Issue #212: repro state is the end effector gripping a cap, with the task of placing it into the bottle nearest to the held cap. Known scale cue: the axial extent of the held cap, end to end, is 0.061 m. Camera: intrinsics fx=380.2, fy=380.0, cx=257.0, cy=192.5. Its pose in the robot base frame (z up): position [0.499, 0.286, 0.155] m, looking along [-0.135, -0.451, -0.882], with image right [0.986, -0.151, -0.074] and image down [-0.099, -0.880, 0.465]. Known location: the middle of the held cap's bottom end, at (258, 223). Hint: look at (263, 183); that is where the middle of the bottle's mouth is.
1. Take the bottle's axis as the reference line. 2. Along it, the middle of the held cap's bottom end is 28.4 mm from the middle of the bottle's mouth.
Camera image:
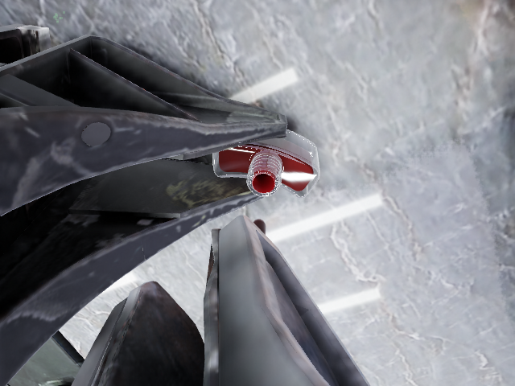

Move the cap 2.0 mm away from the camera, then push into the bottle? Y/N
No. Swing the cap's back end 5 deg left, pivoting on its leading end. Then make that move, and guide it straight in.
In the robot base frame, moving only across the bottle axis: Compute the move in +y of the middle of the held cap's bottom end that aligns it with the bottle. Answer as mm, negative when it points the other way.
-1.9
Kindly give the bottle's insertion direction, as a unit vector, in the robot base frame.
[0.00, 0.00, -1.00]
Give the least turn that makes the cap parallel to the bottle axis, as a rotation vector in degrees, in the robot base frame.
[-1, -5, 0]
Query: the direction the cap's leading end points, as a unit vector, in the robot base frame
[-0.09, 0.01, -1.00]
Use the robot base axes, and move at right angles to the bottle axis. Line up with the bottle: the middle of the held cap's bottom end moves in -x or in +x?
-x
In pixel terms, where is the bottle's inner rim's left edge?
(252, 182)
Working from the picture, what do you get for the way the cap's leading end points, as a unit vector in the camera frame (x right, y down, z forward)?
[-0.02, -0.46, 0.89]
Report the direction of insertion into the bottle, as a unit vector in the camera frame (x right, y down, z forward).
[0.07, -0.47, 0.88]
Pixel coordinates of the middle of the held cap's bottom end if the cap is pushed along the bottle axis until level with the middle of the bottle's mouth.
(264, 178)
